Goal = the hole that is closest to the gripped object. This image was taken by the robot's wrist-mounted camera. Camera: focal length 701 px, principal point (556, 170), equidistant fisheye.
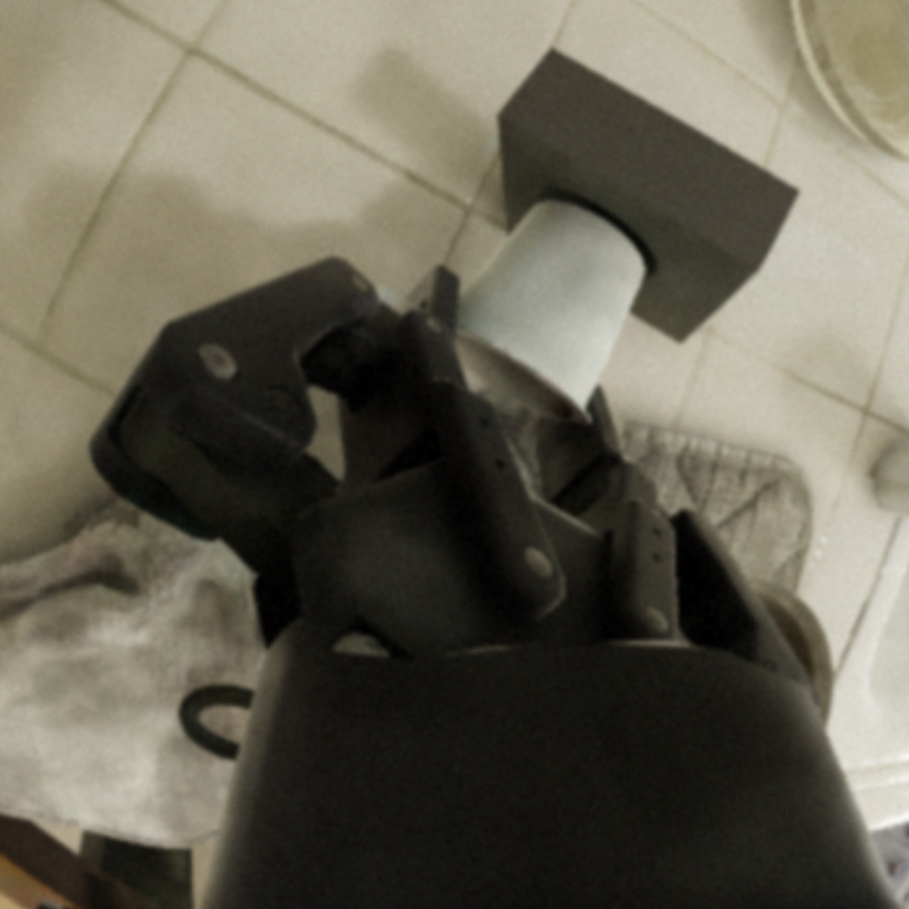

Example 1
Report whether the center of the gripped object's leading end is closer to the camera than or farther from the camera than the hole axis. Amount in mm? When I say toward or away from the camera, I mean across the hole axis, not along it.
Hard to tell from this view: somewhere between 8.0 mm closer and 2.0 mm farther. I'd look again from closer, or from another side.

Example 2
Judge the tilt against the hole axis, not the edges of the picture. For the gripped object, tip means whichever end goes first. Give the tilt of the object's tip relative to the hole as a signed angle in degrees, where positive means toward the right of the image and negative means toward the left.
-2°

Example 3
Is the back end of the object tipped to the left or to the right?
right

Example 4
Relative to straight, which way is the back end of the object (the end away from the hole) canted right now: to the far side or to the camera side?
Camera side

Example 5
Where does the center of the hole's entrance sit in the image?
(594, 233)

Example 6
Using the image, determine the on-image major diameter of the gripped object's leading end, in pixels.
130

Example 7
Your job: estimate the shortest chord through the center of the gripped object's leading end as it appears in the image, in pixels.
53

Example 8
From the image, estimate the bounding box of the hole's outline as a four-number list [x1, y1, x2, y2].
[533, 185, 657, 277]

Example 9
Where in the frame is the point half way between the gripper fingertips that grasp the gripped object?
(498, 350)

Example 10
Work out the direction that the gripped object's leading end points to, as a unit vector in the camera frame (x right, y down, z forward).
[0.50, -0.73, 0.46]

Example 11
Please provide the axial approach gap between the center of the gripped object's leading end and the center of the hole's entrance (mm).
2.7

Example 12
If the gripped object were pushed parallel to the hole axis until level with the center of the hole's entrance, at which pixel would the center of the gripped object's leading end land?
(594, 233)
